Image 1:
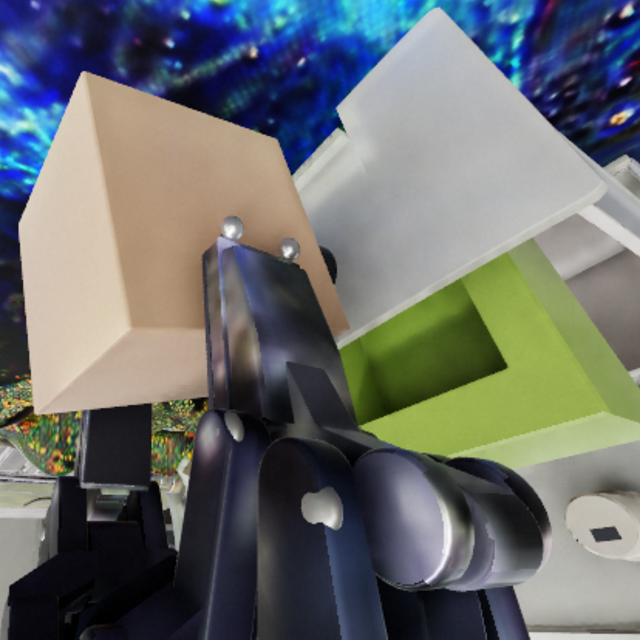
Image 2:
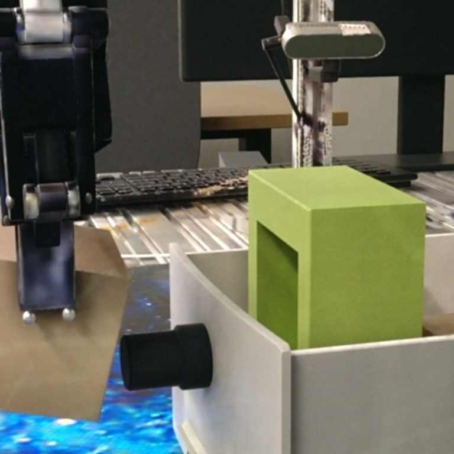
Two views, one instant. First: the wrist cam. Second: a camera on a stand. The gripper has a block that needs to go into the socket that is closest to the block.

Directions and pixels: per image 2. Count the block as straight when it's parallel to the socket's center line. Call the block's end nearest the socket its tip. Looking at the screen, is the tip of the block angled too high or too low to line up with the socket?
Too low
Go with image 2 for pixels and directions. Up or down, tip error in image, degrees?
Down 11.9°
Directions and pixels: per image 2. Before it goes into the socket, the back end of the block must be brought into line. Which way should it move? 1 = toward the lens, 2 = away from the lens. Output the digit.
2
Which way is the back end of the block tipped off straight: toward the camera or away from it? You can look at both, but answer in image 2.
The back end is tipped toward the camera.
